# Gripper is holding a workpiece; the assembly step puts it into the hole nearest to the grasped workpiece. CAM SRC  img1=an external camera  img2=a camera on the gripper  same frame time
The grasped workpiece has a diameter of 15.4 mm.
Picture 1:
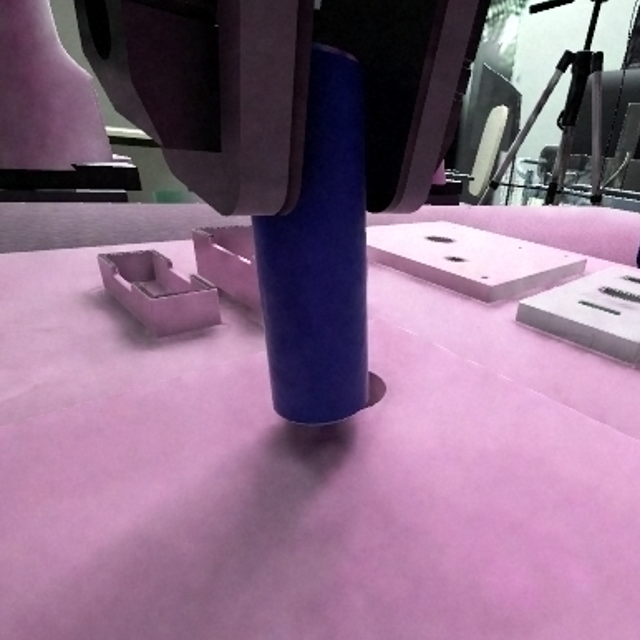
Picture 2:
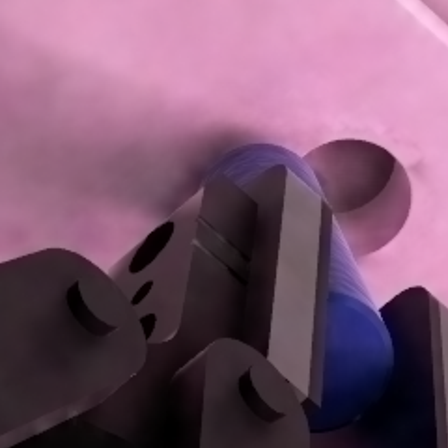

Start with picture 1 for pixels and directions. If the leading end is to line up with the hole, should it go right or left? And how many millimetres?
right, 4.0 mm
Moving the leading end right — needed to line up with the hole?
yes
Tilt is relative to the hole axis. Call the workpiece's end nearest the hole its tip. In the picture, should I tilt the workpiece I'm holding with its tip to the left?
Yes
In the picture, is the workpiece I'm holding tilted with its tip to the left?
No
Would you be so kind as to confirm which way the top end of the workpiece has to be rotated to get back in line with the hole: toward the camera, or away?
Toward
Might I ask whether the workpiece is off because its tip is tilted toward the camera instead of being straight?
Yes
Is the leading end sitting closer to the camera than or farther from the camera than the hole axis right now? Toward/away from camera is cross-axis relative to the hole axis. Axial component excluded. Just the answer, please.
closer
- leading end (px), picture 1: (322, 402)
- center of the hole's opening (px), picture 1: (344, 387)
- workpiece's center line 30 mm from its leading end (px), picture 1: (310, 216)
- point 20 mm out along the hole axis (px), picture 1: (346, 291)
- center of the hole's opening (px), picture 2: (347, 199)
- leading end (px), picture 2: (258, 200)
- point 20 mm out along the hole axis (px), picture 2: (365, 267)
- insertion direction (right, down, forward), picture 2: [-0.09, -0.31, 0.95]
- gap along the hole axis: 4.1 mm
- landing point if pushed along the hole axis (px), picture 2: (255, 187)
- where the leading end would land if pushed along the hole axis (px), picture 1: (322, 421)
